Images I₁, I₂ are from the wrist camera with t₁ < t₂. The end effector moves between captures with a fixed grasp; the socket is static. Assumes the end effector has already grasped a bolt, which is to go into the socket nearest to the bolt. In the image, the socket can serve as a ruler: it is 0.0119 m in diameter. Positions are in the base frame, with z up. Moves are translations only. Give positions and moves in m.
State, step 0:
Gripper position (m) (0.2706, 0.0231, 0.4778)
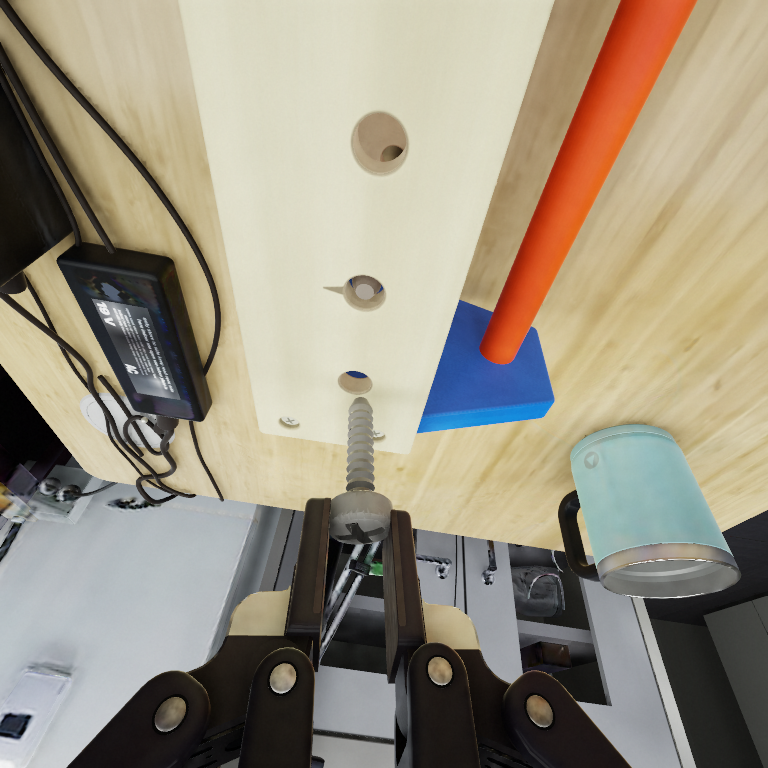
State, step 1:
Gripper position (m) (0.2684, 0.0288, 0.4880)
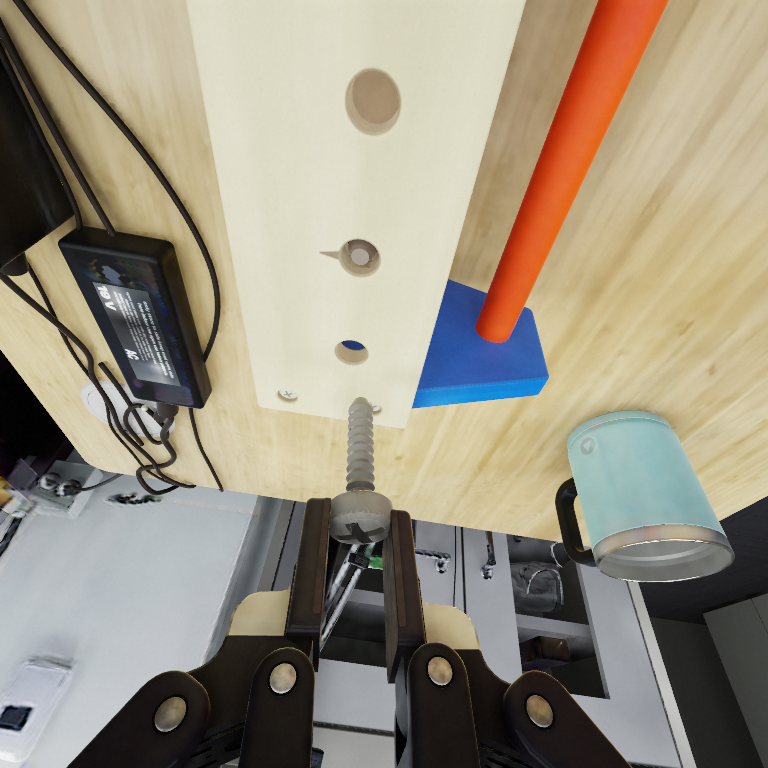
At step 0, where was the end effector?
(0.2706, 0.0231, 0.4778)
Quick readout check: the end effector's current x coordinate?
0.2684 m
